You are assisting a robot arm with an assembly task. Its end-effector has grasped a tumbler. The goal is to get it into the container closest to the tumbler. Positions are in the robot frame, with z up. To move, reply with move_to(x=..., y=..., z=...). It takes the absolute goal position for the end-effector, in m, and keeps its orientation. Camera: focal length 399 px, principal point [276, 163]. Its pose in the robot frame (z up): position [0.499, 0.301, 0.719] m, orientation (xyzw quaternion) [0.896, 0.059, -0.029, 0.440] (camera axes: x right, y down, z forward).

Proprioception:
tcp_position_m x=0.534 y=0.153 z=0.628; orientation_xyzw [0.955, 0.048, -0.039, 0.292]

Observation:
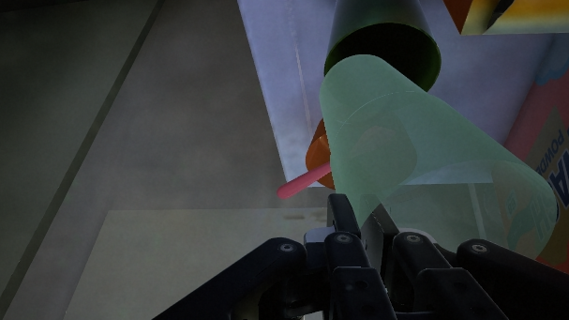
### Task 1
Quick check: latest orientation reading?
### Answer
[0.955, 0.048, -0.039, 0.292]
